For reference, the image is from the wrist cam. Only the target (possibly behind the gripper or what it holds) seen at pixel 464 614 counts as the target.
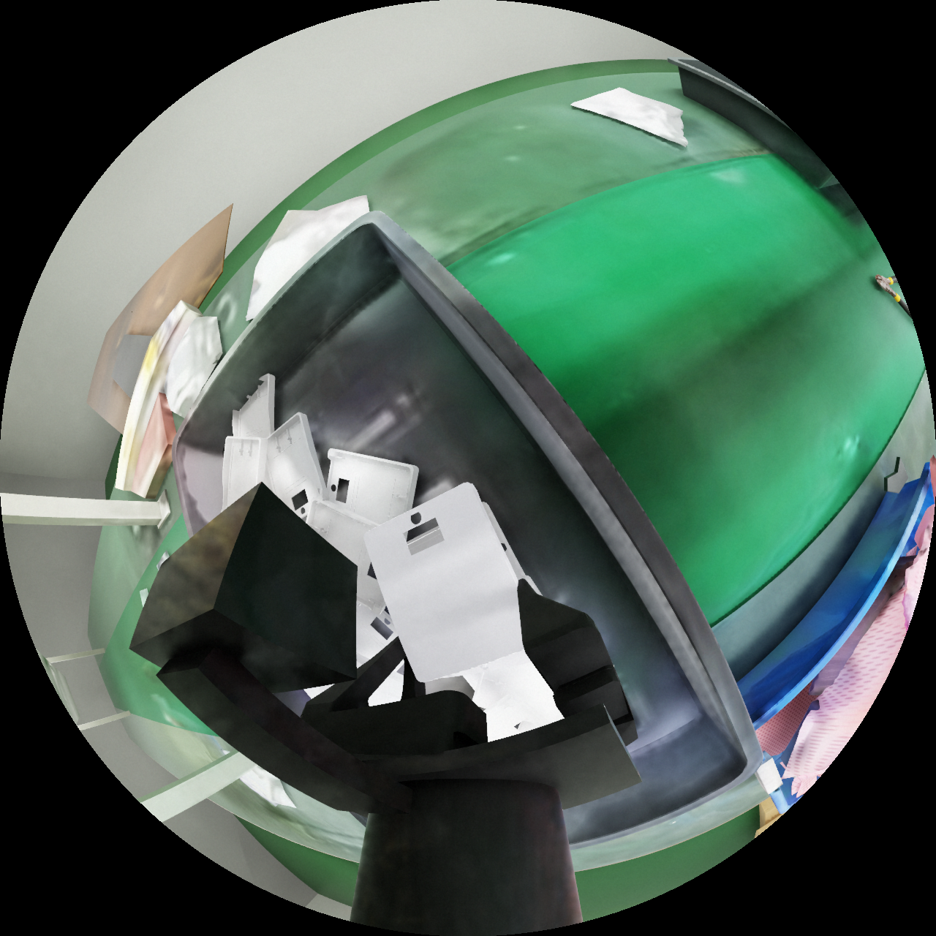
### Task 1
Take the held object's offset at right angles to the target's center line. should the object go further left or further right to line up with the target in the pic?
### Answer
further left
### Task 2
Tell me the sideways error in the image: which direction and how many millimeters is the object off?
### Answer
Right, 1.0 mm
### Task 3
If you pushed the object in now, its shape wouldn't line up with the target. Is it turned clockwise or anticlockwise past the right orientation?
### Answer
It's turned anticlockwise past it.
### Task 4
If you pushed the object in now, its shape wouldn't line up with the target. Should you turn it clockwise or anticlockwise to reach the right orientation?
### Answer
Turn it clockwise.
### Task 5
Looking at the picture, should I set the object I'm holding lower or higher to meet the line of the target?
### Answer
lower
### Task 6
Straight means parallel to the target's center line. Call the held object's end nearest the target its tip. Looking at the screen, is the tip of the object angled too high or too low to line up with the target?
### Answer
Too low
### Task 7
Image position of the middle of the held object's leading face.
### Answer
[449, 585]
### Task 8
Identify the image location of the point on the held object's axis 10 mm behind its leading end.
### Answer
[442, 586]
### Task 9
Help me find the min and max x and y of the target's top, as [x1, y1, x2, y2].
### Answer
[395, 531, 537, 679]
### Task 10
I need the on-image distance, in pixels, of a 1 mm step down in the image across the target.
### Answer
1.5
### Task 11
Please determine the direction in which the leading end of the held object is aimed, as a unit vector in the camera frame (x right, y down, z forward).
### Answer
[0.26, 0.28, 0.92]
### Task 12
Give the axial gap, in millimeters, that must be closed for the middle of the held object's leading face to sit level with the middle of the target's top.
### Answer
30.5 mm
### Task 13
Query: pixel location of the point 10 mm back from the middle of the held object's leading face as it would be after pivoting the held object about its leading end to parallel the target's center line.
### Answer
[442, 590]
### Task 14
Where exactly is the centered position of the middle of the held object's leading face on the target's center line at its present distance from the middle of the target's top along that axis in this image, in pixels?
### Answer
[448, 632]
